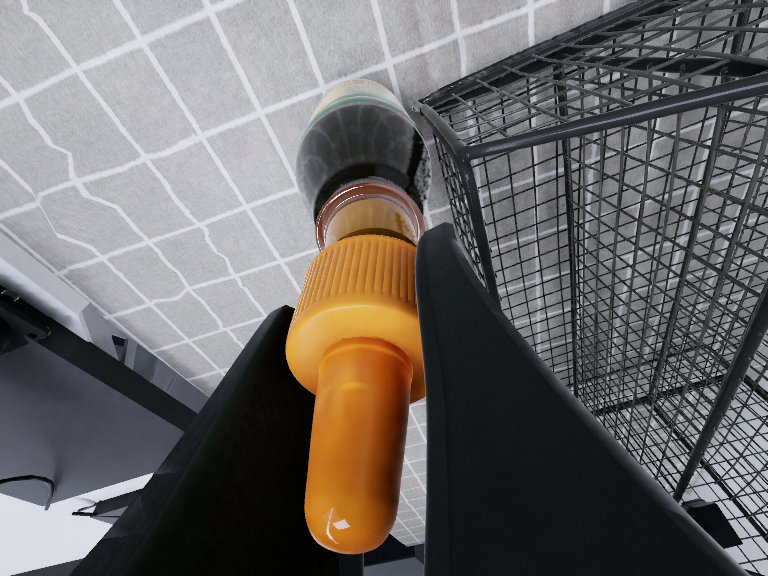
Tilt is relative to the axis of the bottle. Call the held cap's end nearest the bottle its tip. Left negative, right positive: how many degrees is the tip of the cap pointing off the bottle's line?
7°
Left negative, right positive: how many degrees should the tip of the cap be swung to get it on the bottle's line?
-7°
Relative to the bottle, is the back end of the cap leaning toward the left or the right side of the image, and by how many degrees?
Toward the left side, 7 degrees
